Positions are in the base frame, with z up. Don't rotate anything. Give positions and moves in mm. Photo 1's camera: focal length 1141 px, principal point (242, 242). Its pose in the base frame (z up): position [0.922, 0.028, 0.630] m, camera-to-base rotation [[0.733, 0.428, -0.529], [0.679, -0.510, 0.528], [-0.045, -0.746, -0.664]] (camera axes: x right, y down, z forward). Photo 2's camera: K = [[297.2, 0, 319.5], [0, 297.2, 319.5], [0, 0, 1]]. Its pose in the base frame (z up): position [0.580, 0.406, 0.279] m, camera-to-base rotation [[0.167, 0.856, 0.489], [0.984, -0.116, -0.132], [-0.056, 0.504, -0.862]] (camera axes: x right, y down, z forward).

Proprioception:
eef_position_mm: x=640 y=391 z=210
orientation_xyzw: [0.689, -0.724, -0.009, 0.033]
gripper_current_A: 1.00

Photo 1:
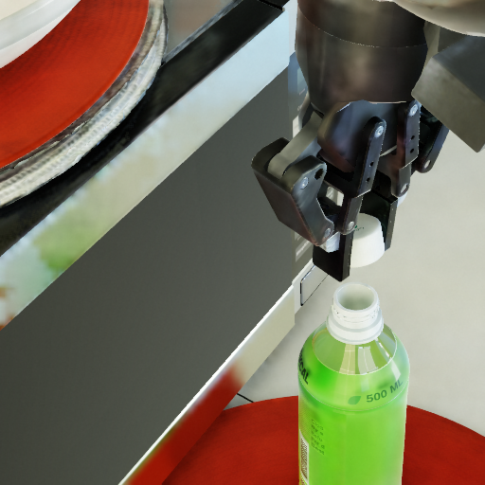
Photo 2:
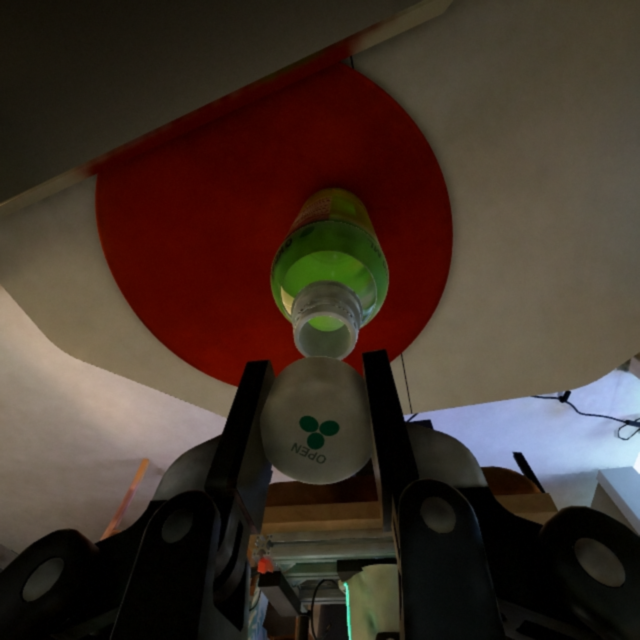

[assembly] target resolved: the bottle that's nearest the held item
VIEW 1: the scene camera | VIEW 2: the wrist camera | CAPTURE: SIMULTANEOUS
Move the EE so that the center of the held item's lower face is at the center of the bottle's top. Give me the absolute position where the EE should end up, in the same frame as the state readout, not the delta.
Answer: x=640 y=391 z=177
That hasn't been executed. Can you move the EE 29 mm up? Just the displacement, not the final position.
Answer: x=0 y=0 z=29
